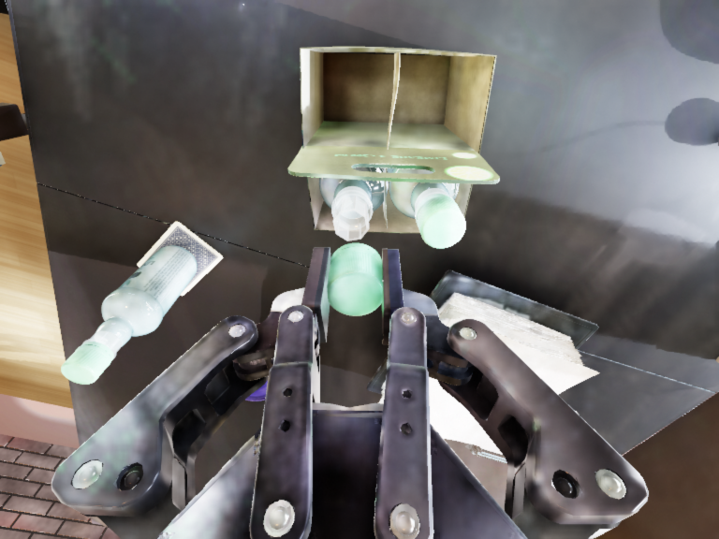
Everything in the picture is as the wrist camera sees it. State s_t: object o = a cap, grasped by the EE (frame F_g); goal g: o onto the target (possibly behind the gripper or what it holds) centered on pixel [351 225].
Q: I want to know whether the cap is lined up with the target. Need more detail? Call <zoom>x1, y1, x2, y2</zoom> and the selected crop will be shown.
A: <zoom>270, 160, 430, 320</zoom>
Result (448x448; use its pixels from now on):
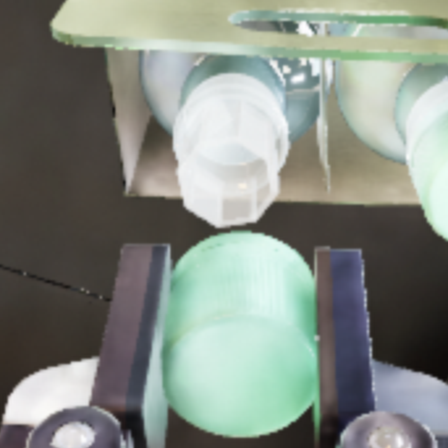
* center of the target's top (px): [228, 182]
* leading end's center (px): [242, 294]
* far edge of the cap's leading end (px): [238, 351]
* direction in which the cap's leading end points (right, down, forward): [0.01, -0.58, 0.81]
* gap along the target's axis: 35.2 mm
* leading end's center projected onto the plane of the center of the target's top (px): [245, 200]
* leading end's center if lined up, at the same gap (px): [222, 274]
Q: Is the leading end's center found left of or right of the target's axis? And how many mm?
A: right, 3.5 mm
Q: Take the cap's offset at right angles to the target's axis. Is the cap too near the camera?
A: No
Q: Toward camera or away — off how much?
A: 3.8 mm away from the camera.
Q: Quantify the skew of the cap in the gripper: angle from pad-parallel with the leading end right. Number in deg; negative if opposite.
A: -0.4
